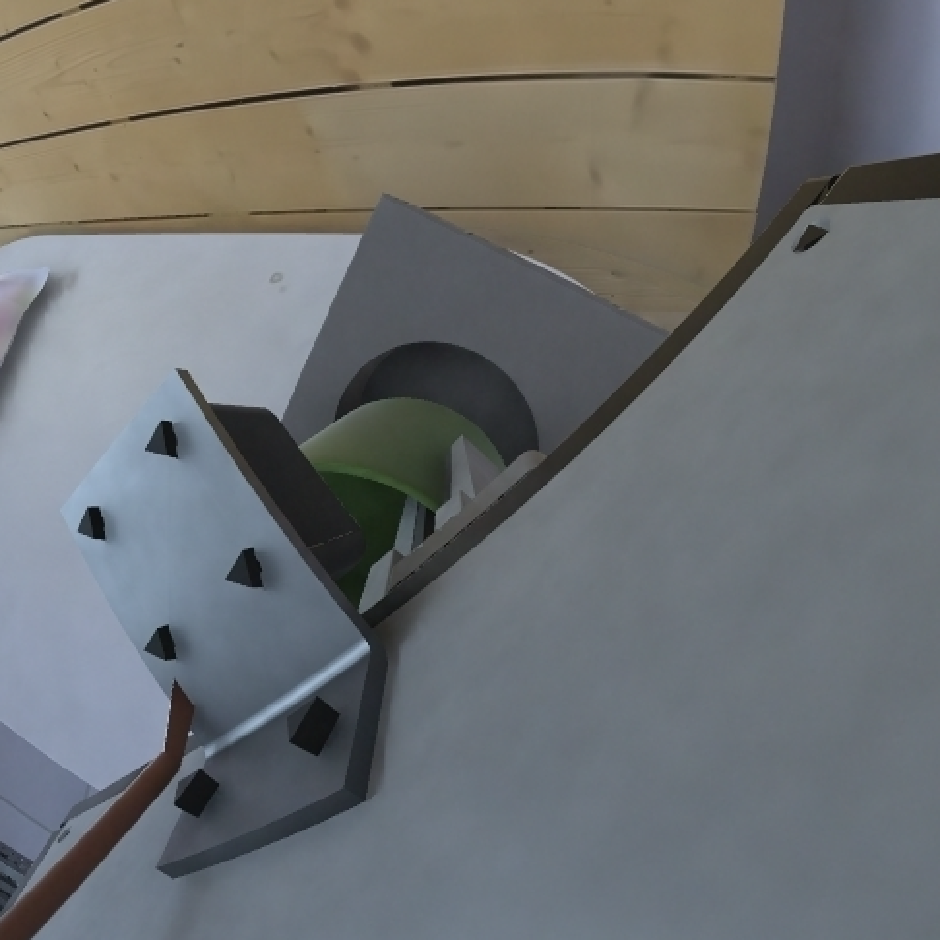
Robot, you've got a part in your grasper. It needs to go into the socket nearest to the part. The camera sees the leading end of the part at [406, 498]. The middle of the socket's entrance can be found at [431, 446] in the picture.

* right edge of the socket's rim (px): [538, 452]
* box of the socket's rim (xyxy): [334, 341, 538, 542]
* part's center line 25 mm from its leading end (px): [392, 523]
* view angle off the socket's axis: 22 deg
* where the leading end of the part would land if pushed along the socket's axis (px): [412, 491]
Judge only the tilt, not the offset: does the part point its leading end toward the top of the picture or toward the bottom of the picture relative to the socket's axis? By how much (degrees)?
2 deg down
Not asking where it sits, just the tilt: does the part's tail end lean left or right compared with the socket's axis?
right
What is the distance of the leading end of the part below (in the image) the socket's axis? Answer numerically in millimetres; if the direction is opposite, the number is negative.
18
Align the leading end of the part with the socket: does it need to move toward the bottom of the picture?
no
